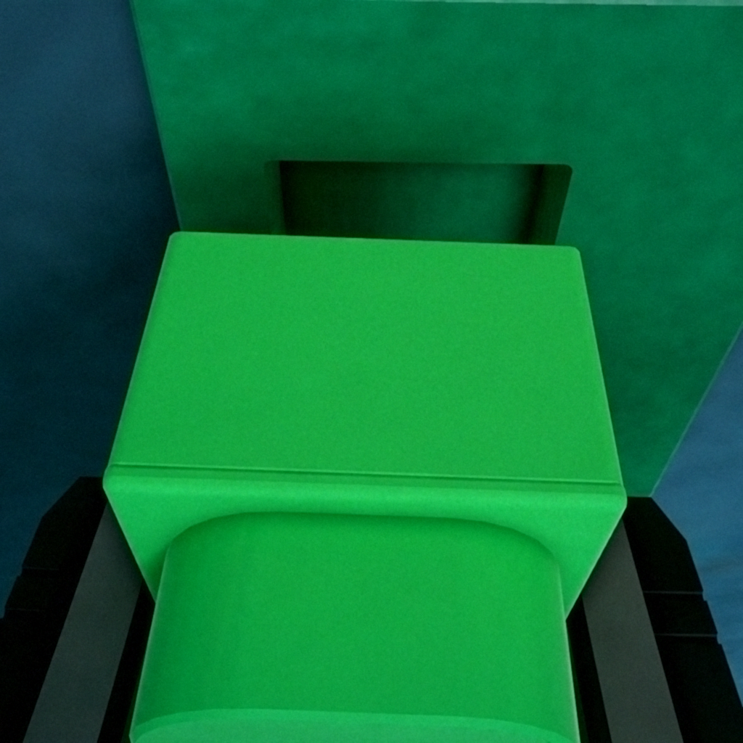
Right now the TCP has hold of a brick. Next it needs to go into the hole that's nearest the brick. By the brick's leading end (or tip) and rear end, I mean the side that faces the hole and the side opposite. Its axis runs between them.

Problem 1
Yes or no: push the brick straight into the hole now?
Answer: No. Shift the brick 5 mm to the right and 16 mm away from the viewer. Then guide it straight in.

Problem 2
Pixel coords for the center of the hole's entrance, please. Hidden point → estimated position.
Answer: (405, 353)

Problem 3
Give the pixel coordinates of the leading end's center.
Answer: (366, 461)

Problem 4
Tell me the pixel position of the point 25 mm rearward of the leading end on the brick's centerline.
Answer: (357, 700)

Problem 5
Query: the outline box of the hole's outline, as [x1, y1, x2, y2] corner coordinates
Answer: [262, 160, 574, 477]

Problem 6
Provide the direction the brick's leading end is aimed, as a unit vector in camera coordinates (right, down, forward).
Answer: [0.03, -0.78, 0.63]

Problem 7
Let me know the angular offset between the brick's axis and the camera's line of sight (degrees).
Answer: 58 degrees

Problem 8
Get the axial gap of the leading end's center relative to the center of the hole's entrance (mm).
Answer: 29 mm

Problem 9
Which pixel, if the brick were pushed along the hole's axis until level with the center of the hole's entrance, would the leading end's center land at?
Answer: (369, 273)
